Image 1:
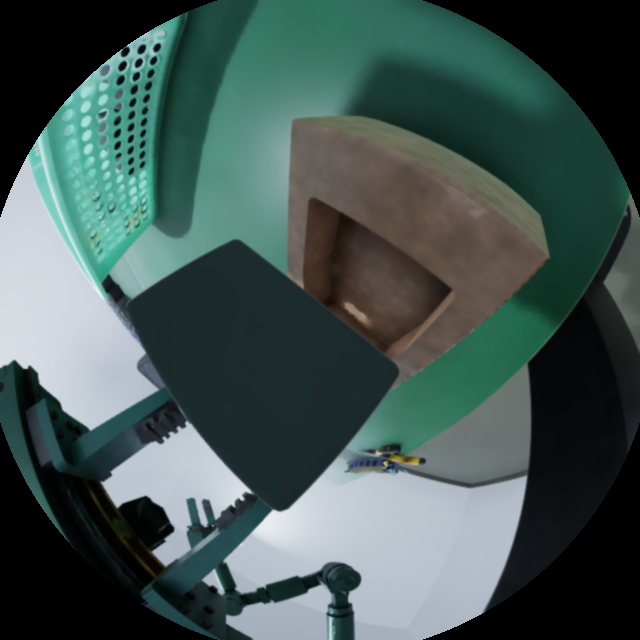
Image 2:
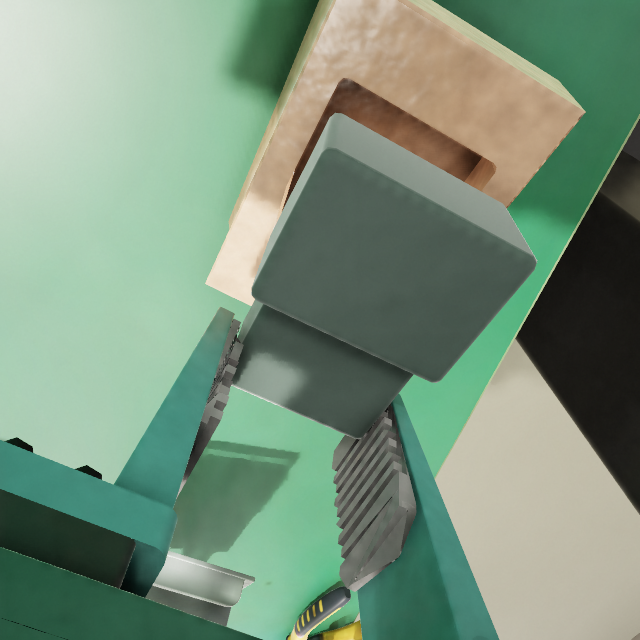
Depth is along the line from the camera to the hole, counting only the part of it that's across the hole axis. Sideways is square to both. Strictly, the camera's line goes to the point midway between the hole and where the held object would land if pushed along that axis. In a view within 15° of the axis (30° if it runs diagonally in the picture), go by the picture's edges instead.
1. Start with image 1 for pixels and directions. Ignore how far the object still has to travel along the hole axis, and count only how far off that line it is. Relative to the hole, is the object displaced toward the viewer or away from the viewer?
Toward the viewer
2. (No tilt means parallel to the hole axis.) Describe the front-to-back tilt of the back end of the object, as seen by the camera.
Leaning toward the camera
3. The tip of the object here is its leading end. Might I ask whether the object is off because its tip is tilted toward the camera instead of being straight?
No
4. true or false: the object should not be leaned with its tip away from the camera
true
